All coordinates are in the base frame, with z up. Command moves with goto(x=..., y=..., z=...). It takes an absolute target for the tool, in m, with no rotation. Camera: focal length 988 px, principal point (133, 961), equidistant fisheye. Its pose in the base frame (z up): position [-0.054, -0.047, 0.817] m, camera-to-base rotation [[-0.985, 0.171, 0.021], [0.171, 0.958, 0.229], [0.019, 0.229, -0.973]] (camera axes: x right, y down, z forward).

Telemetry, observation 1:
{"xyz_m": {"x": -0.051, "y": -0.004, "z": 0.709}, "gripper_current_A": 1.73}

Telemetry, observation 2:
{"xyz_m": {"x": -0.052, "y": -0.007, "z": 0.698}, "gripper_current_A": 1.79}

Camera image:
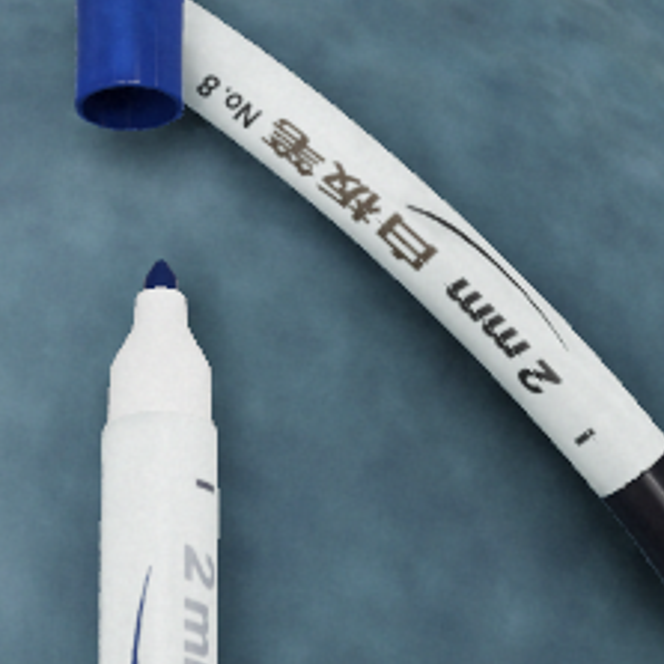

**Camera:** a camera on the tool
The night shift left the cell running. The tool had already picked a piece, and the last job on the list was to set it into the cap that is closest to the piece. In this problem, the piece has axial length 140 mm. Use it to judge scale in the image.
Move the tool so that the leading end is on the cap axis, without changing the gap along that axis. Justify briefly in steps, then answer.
Now at {"x": -0.052, "y": -0.007, "z": 0.698}
Move by {"x": 0.004, "y": -0.001, "z": 0.002}
x: -0.052 + 0.004 = -0.048
y: -0.007 - 0.001 = -0.008
z: 0.698 + 0.002 = 0.700
Final answer: goto(x=-0.048, y=-0.008, z=0.700)
